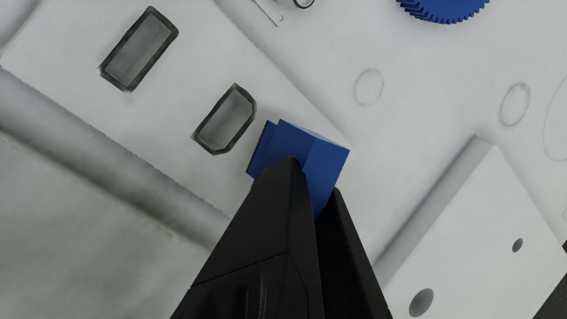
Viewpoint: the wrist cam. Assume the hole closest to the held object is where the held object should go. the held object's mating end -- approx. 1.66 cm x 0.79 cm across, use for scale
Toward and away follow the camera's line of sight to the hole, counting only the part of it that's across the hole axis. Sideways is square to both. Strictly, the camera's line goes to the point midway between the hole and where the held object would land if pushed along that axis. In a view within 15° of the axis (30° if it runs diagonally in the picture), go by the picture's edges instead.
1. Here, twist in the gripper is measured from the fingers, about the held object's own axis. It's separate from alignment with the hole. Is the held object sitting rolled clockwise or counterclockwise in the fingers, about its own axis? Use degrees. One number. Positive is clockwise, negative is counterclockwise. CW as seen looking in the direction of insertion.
-14
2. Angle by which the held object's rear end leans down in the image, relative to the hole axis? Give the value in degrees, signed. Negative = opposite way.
-1
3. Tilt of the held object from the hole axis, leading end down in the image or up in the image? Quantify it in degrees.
down, 1°
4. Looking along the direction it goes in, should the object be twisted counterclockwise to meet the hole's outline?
No.
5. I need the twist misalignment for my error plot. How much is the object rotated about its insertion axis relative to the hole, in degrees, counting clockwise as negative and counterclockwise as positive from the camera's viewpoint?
18°
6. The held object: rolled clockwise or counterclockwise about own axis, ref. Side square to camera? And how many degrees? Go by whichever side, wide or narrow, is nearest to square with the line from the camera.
counterclockwise, 12°
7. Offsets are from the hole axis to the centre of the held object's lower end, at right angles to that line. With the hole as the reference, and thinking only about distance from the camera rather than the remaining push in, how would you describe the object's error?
Further from the camera than the target
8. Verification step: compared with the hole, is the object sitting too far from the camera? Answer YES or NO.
YES
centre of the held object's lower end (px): (266, 149)
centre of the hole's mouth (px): (227, 122)
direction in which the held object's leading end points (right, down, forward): [-0.51, -0.33, 0.79]
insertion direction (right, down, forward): [-0.51, -0.36, 0.78]
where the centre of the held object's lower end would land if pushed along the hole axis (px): (232, 125)
